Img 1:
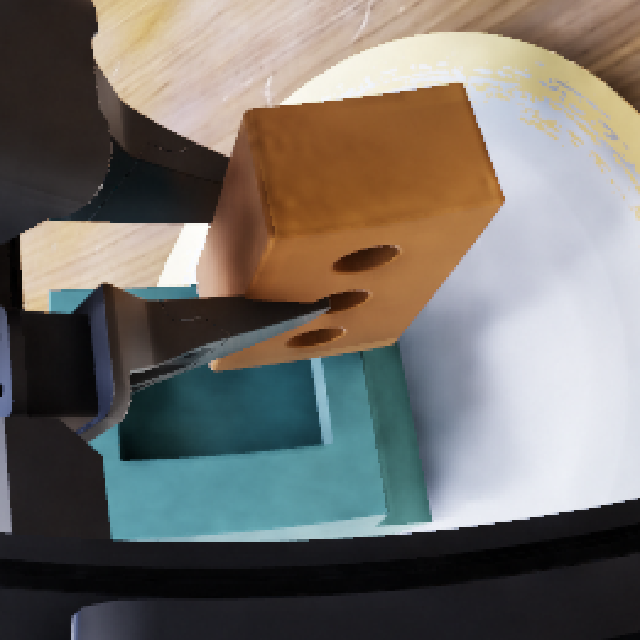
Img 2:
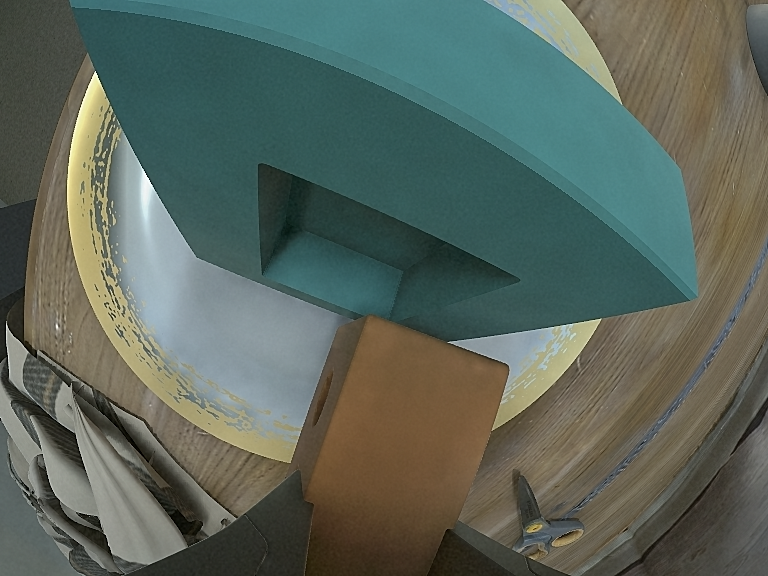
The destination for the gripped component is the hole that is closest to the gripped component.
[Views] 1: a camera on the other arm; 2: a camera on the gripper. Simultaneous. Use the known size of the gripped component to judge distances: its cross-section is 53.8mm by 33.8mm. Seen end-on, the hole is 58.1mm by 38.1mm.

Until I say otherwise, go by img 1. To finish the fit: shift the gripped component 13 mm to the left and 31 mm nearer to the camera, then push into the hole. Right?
No. Tilt the gripped component's tail end 4 degrees to the left, pivoting on its leading end. Twist it 4 degrees clockwise, as seen from its tail end. Then make that move, and guide it straight in.
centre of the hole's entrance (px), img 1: (221, 394)
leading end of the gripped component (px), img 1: (293, 309)
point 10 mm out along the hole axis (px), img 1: (224, 385)
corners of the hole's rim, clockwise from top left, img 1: (114, 341), (316, 326), (333, 443), (119, 461)
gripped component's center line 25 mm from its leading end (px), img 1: (310, 279)
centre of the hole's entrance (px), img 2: (348, 276)
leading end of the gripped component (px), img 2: (407, 342)
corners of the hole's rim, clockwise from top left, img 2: (257, 160), (523, 280), (387, 324), (261, 275)
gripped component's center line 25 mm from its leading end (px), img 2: (377, 428)
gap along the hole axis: 4 mm
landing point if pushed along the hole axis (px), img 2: (411, 328)
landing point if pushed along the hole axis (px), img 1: (291, 314)
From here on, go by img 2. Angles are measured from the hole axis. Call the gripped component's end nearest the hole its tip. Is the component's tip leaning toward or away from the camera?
It's leaning toward the camera.
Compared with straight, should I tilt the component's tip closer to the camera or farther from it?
Farther from the camera.
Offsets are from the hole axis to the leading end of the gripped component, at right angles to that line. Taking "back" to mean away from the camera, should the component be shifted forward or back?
forward
